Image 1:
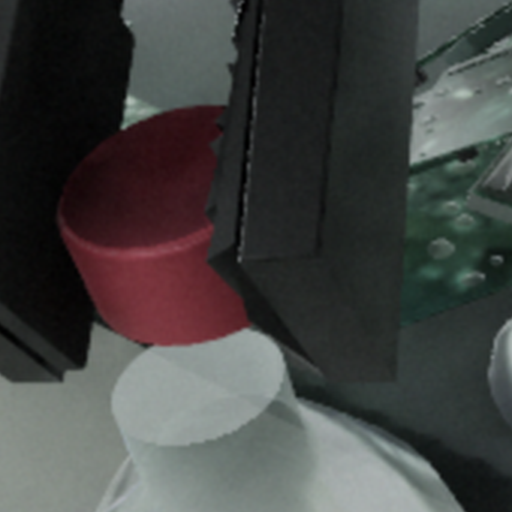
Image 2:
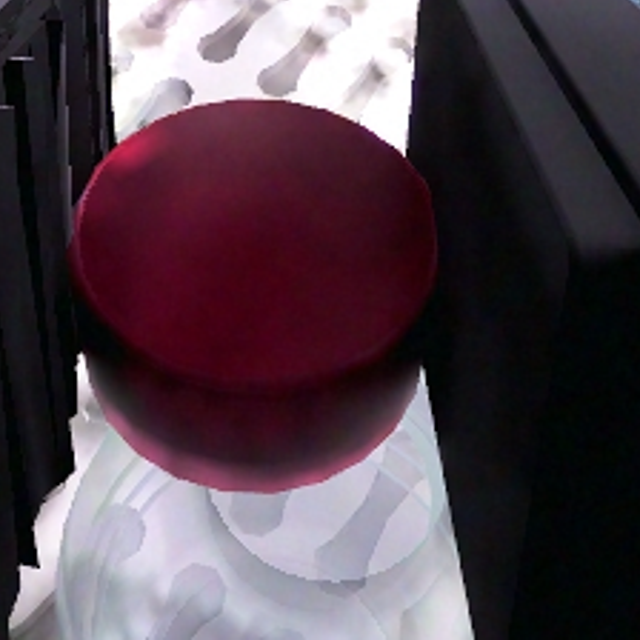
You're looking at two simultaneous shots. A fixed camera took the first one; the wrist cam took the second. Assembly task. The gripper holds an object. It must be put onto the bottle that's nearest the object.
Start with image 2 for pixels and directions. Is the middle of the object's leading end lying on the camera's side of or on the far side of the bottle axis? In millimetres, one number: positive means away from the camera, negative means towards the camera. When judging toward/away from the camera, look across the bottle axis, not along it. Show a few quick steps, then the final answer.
Image 2: bottom at (254, 338), bottle at (327, 449)
Image 1: bottom at (204, 268), bottle at (196, 382)
Let g be the gap along the axis, d the offset away from image 2's camera, and s the offset to the right in image 2
s ≈ -6.9 mm
In image 2 it looks 6.7 mm out along the axis: 0.34 g + 0.93 d + 0.1 s = 6.7
In image 1 it looks 11.5 mm out along the axis: 0.79 g - 0.51 d + 0.34 s = 11.5
Solving: g = 18.3 mm, d = 1.2 mm
Answer: 1.2
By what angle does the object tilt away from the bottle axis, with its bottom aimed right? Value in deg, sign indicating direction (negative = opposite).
1
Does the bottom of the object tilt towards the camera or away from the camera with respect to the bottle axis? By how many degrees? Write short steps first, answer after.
Bottom at (254, 338)
10 mm back along its center line: (256, 258)
If it were straight, that would be at (256, 274)
The difference has a component of 15.8 px away from the camera
At about 12.93 px/mm, that's 15.8 / 12.93 = 1.2 mm
Its rear end leans asin(1.2 / 10) = 7° that way, so its bottom points towards the camera
Answer: towards, 7°
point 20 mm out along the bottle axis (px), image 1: (148, 251)
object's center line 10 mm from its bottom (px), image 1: (176, 201)
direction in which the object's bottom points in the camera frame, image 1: [0.38, 0.73, 0.56]
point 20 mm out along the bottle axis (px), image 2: (346, 354)
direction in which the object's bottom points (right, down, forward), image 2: [-0.02, 0.69, 0.72]
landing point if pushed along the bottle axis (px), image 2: (251, 427)
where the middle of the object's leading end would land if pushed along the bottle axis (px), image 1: (245, 391)
